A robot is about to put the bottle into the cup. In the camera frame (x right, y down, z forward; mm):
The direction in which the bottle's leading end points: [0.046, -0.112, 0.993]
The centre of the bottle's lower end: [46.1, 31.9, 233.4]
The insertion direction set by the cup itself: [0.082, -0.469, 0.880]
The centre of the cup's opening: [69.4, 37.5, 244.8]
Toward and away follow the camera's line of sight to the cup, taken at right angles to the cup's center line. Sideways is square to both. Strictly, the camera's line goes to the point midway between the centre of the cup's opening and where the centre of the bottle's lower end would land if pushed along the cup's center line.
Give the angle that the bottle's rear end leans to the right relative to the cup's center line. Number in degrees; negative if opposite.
8
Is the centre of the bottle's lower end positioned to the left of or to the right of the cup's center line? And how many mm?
18.8 mm left
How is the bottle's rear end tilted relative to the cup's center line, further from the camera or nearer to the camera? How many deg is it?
20° nearer
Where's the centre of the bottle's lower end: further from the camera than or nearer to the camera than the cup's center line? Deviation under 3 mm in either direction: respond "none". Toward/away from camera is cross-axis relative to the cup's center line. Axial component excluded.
Nearer
